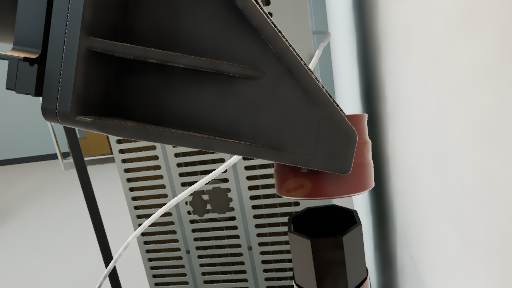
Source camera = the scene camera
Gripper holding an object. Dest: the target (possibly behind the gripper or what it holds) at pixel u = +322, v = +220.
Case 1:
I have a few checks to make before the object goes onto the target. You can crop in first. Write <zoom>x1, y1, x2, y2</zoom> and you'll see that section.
<zoom>240, 118, 410, 288</zoom>
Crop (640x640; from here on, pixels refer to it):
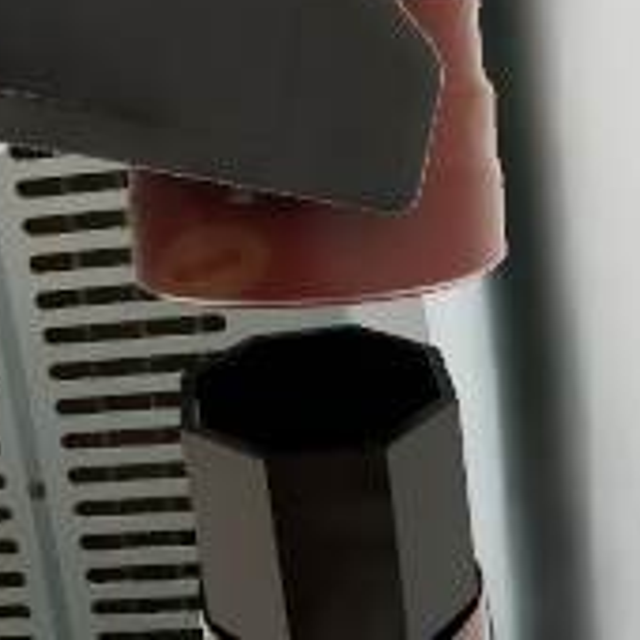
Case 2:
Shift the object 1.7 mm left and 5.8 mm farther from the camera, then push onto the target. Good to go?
No. Tilt the object's upper end 2 degrees left and 16 degrees closer to the camera, pivoting on its lower end. Then make that move, and push it straight on.
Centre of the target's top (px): (312, 386)
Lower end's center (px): (318, 282)
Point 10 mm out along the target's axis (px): (299, 288)
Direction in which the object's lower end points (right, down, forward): [0.09, 1.00, 0.00]
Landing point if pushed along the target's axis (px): (334, 415)
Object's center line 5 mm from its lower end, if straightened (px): (311, 229)
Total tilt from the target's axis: 16 degrees
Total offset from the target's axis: 6.1 mm
